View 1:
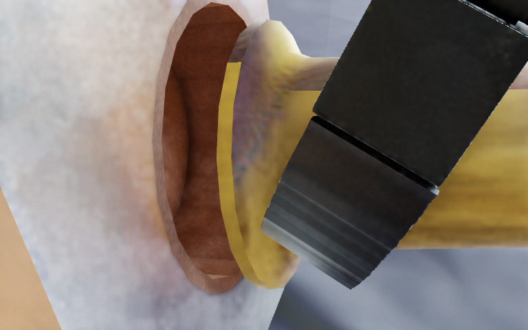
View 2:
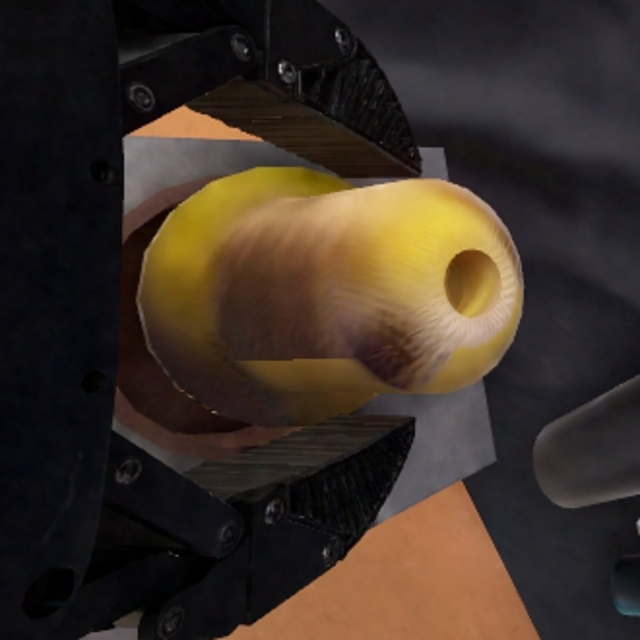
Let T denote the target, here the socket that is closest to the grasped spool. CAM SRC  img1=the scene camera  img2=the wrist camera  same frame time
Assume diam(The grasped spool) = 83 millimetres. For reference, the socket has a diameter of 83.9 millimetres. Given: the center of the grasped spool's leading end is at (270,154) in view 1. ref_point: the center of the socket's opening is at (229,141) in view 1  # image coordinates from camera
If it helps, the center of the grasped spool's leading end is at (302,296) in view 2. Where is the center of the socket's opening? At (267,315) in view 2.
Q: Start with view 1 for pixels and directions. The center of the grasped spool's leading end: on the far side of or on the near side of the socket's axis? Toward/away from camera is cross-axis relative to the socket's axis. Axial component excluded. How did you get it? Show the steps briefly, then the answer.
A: View 1: leading end at (270,154), socket at (229,141)
View 2: leading end at (302,296), socket at (267,315)
Let g be the gap along the axis, d the offset away from view 1's camera, and s the offset downward in view 1
s ≈ 4.1 mm
In view 1 it looks 13.2 mm out along the axis: 0.92 g + 0.39 d = 13.2
In view 2 it looks -5.8 mm across the axis (down is positive): -0.95 d + 0.31 s = -5.8
Solving: g = 11.2 mm, d = 7.4 mm
Answer: Far side
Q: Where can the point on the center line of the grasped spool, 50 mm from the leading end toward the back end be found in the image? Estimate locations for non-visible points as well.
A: (433,152)
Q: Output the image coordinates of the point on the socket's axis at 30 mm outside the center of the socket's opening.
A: (322,141)
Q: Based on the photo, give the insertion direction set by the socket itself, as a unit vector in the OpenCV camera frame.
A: [-0.94, -0.01, 0.33]
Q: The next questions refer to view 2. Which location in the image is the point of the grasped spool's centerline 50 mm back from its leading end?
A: (382,289)
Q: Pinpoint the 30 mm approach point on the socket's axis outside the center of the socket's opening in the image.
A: (309,314)
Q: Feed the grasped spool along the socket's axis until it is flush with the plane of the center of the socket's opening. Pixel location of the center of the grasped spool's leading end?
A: (287,297)
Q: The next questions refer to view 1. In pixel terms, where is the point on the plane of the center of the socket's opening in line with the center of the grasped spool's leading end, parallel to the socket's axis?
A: (238,154)
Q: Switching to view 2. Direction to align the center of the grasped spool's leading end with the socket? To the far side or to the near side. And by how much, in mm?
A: Near side, 6.4 mm
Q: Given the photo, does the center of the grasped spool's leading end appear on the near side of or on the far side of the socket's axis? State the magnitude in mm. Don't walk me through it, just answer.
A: Far side, 6.4 mm
